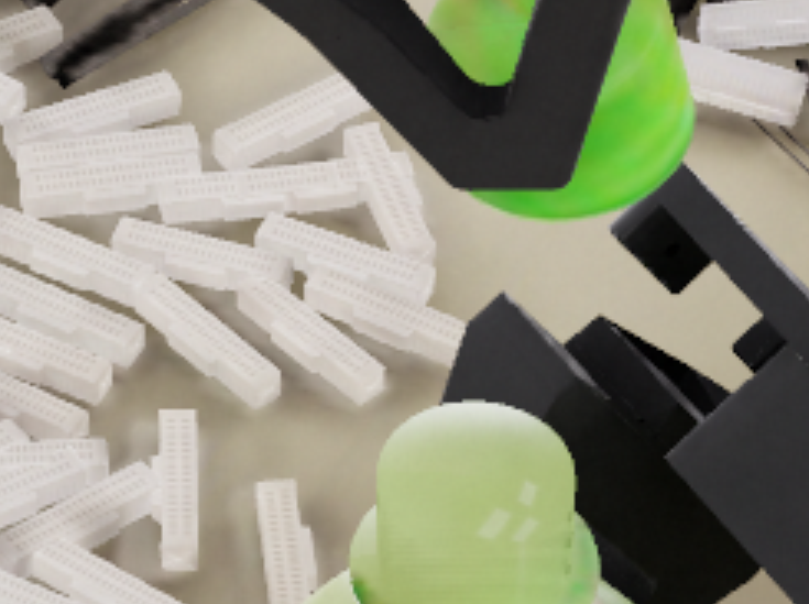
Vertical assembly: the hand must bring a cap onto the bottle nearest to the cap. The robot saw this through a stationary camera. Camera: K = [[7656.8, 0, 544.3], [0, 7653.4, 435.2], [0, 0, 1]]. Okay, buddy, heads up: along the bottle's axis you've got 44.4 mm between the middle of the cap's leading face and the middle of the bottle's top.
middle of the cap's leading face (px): (571,136)
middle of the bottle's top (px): (476,474)
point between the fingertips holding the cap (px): (533,91)
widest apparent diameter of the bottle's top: 198 px
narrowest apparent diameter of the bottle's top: 146 px
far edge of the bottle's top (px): (480,400)
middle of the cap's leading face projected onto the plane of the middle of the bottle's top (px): (557,390)
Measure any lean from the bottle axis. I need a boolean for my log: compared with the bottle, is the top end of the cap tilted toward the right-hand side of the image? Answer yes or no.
no
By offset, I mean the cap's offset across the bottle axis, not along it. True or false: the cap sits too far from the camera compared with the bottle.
True
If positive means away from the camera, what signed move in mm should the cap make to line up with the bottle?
-14.7 mm
